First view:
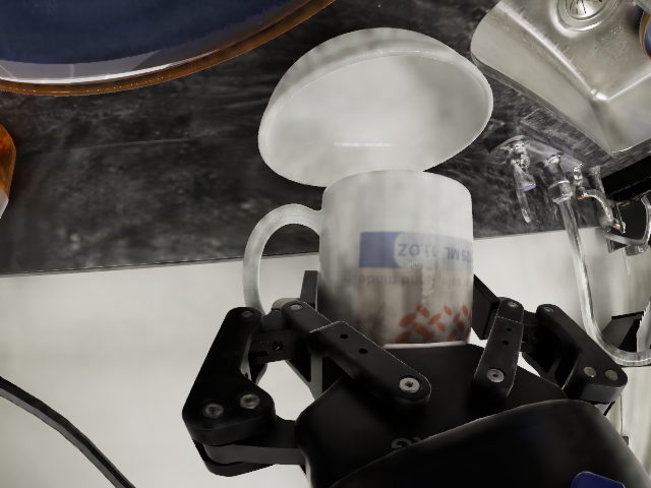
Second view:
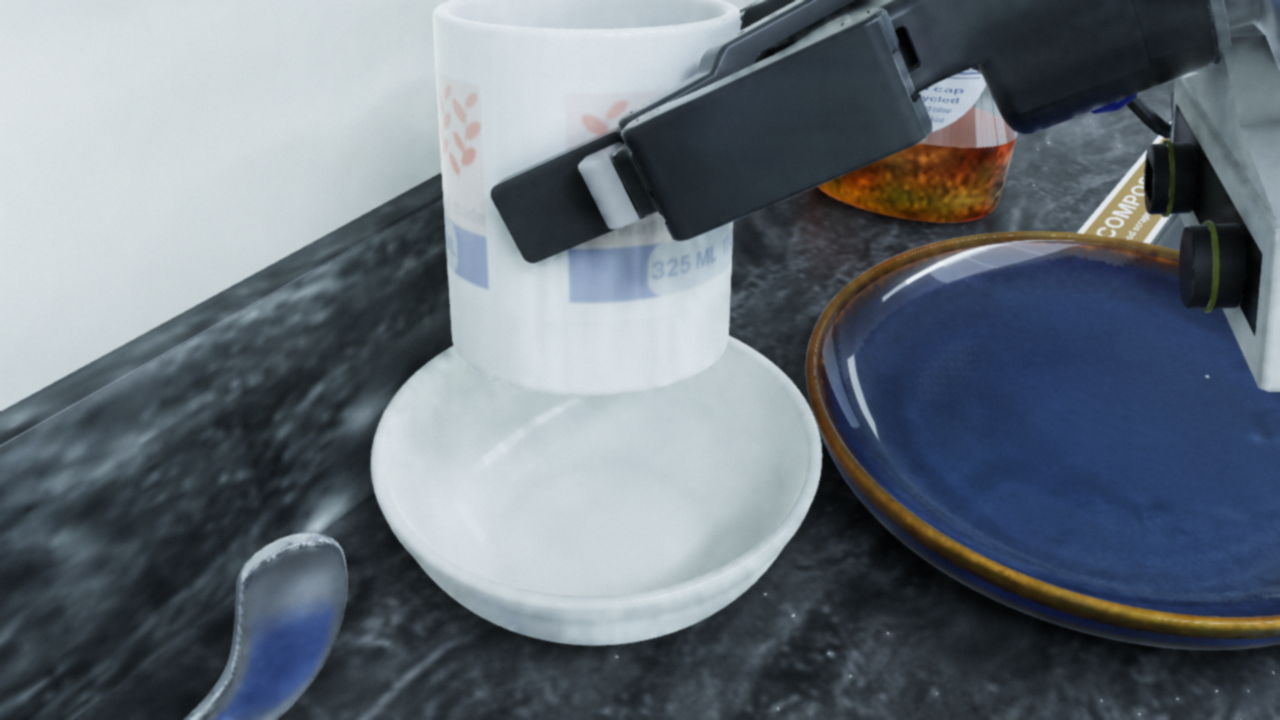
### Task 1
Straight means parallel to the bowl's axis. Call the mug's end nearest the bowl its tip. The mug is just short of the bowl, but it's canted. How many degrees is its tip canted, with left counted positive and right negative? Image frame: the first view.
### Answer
-13°
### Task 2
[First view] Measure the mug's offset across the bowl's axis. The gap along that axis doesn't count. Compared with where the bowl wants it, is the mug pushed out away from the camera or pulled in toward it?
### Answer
Pushed out
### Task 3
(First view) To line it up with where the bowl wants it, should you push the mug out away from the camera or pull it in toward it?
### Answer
Pull in
